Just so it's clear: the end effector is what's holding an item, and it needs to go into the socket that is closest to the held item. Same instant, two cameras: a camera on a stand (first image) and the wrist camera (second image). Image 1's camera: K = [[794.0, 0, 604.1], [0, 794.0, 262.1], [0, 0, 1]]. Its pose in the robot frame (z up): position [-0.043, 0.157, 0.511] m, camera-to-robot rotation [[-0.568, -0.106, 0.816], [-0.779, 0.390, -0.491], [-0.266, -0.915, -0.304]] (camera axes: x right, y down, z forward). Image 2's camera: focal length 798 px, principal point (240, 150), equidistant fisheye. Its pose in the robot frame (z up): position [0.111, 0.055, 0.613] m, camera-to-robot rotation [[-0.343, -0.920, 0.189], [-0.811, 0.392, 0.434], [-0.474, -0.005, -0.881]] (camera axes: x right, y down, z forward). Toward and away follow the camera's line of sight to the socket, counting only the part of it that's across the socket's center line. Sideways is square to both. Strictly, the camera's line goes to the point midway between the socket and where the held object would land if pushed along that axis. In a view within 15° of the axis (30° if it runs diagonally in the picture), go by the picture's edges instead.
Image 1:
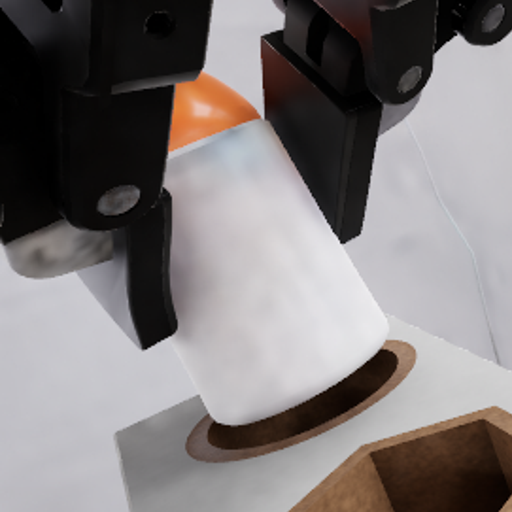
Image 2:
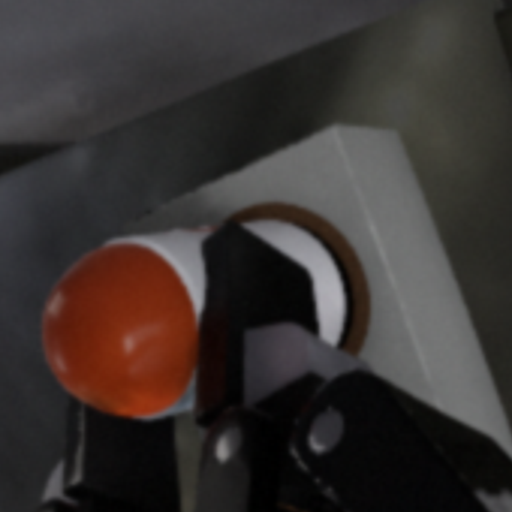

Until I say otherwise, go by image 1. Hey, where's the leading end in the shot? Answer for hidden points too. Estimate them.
(308, 375)
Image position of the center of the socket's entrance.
(305, 393)
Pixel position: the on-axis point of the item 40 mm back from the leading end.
(198, 185)
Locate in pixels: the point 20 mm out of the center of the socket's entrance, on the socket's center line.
(264, 299)
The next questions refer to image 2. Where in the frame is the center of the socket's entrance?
(276, 301)
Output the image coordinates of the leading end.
(276, 301)
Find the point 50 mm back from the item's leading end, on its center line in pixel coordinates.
(114, 332)
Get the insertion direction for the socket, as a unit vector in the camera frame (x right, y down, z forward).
[0.47, 0.00, 0.88]
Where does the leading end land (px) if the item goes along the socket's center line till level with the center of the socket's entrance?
(282, 298)
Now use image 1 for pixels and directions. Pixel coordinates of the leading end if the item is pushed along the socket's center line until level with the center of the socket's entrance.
(314, 389)
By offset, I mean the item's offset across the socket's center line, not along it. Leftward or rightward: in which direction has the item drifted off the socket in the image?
Rightward
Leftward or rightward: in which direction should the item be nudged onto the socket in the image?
Leftward
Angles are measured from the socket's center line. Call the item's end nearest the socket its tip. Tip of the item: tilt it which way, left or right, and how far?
6° to the left
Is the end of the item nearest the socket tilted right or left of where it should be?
right
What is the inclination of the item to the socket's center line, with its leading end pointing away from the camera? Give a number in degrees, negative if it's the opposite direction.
-4
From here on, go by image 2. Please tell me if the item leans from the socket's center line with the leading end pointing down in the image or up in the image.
Down
